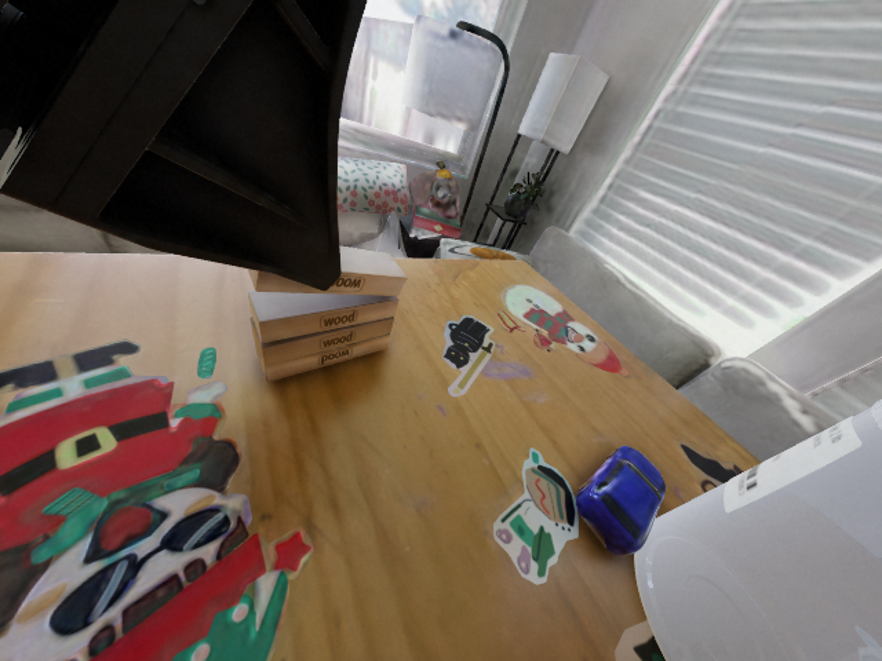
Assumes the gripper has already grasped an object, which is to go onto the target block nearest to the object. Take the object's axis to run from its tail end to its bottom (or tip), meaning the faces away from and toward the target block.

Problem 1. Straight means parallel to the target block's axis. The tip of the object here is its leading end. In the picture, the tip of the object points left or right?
left

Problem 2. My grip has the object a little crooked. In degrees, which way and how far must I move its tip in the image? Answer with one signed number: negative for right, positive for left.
-12°

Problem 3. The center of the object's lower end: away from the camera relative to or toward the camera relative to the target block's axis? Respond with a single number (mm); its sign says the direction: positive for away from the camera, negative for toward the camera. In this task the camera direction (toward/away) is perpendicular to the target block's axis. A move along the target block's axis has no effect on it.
0

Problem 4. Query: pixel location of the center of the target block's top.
[331, 295]

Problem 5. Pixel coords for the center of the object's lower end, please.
[332, 279]

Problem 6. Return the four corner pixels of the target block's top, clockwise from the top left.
[245, 290], [382, 276], [400, 299], [258, 323]

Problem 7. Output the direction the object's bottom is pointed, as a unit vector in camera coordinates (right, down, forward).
[-0.49, 0.69, 0.53]

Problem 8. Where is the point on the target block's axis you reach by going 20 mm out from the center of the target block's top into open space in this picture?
[334, 264]

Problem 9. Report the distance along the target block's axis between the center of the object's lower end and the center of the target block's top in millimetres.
10 mm

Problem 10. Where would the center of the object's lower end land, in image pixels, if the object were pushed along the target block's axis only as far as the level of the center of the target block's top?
[331, 295]
